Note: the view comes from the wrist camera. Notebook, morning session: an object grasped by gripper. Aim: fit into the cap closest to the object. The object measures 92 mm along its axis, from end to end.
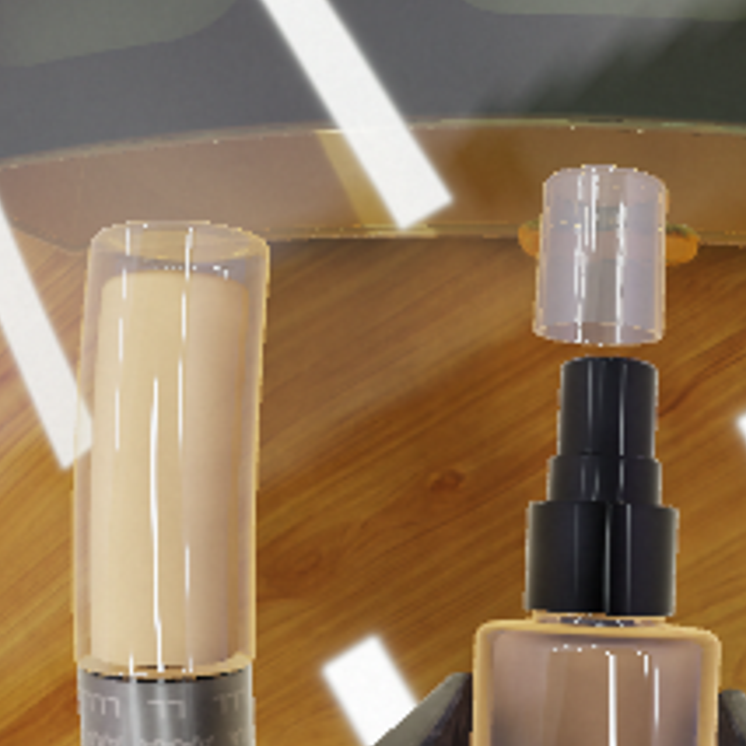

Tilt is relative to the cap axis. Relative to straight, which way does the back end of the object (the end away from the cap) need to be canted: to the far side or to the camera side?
Far side

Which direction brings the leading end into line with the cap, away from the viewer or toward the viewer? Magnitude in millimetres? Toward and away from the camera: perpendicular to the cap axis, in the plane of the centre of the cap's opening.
Can't tell exactly from this view: probably between 8.0 mm toward and 6.0 mm away. I'd look again from closer, or from another side.
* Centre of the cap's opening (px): (598, 334)
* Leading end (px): (609, 365)
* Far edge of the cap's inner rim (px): (598, 343)
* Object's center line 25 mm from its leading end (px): (602, 528)
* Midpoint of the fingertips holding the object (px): (597, 669)
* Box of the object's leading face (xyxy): [561, 354, 657, 375]
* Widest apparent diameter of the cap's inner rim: 117 px
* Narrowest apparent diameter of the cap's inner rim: 20 px
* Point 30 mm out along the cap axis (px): (589, 533)
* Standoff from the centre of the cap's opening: 4.4 mm
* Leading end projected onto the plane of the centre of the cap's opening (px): (610, 337)
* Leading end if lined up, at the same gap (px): (597, 362)
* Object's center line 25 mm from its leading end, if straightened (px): (602, 528)
